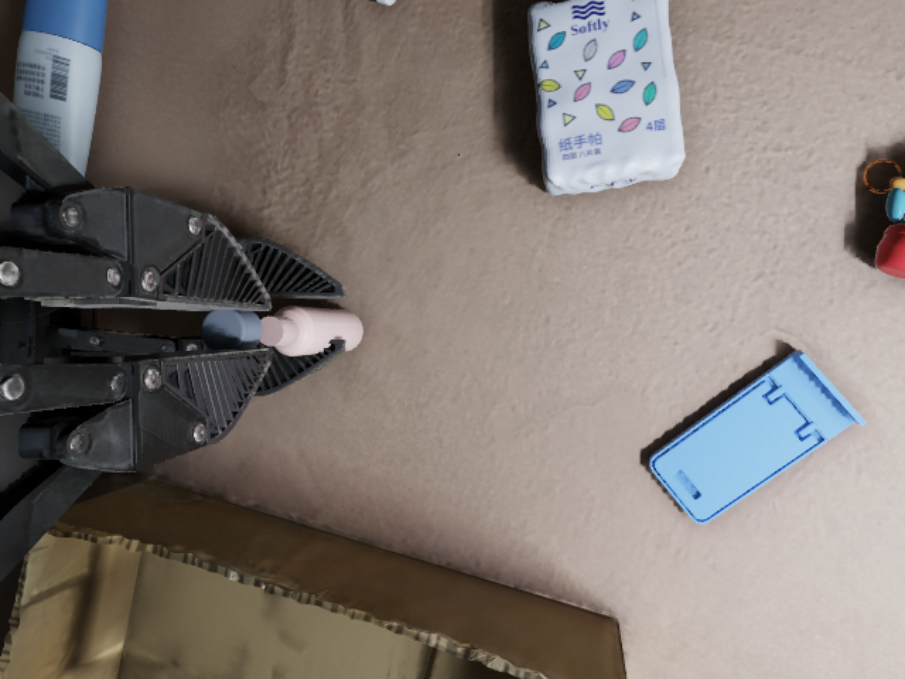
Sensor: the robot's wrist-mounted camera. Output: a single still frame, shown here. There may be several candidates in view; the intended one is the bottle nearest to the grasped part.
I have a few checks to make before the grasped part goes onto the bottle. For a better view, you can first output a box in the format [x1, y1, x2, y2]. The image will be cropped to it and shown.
[170, 250, 320, 400]
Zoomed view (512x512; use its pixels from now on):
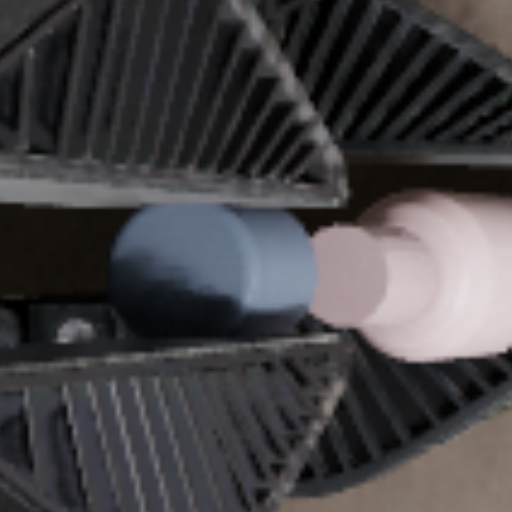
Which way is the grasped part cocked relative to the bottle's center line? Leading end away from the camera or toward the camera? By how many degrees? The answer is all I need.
away, 8.7 degrees
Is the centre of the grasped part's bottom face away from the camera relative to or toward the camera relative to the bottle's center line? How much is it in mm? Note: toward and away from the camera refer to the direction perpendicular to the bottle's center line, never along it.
toward, 2.5 mm
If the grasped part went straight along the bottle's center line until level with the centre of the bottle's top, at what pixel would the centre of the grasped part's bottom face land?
(362, 272)
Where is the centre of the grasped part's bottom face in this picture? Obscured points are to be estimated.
(249, 272)
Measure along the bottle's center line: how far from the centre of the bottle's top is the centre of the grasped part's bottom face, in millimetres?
21.7 mm
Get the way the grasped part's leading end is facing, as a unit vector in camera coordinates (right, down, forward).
[0.08, -0.02, 1.00]
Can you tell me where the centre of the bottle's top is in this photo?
(342, 275)
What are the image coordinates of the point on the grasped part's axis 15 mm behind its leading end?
(178, 272)
